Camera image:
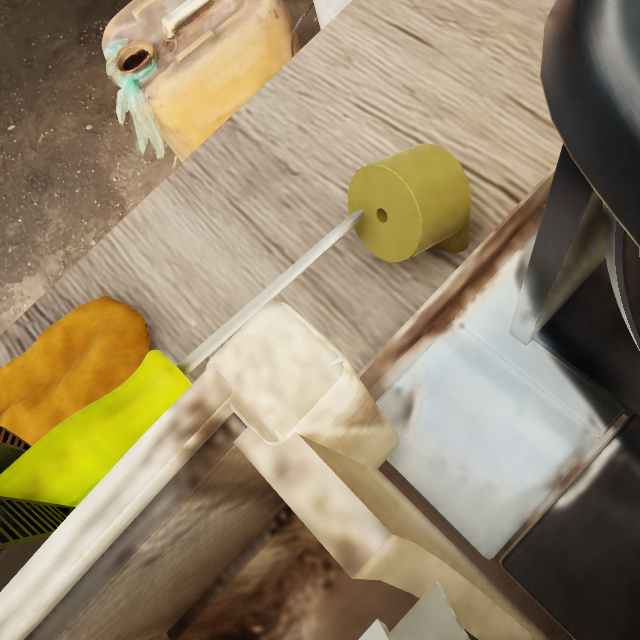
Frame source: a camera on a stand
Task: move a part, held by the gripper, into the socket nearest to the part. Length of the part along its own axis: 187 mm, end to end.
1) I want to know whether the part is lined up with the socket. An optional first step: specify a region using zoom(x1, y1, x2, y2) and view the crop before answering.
zoom(310, 170, 410, 270)
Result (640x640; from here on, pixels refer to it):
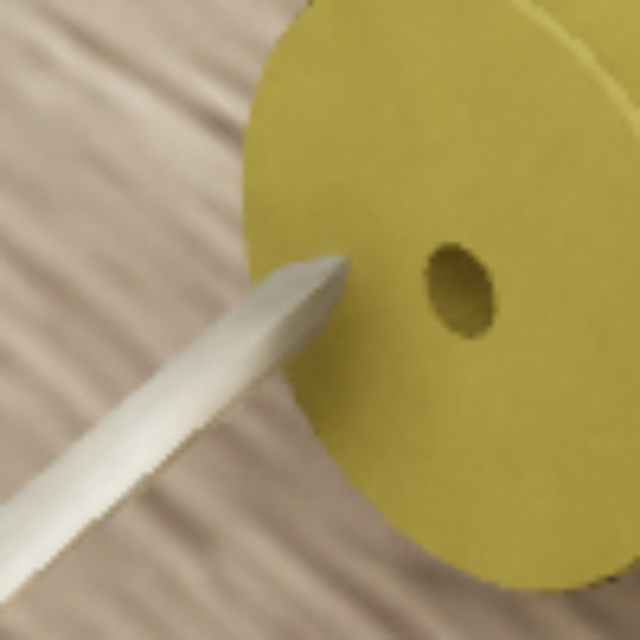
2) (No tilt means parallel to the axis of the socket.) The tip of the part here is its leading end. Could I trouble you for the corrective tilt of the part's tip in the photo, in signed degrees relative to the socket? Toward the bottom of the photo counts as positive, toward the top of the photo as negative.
+14°
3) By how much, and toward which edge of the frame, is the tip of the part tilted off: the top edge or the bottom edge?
14° toward the top edge
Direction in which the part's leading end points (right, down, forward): [0.70, -0.65, 0.31]
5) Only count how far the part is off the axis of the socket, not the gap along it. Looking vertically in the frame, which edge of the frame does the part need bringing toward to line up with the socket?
The bottom edge
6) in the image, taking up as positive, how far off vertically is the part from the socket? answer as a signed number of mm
+5 mm
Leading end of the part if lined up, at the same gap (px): (447, 297)
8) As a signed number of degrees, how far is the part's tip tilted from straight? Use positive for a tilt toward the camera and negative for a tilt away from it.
+9°
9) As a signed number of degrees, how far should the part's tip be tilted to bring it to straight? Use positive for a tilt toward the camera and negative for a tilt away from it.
-9°
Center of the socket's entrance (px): (460, 291)
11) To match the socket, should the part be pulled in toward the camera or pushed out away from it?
Pulled in
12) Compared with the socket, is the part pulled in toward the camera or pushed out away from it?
Pushed out
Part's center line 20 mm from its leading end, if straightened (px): (112, 368)
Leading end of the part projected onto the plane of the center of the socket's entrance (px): (357, 255)
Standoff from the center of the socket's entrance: 1 mm
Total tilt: 17°
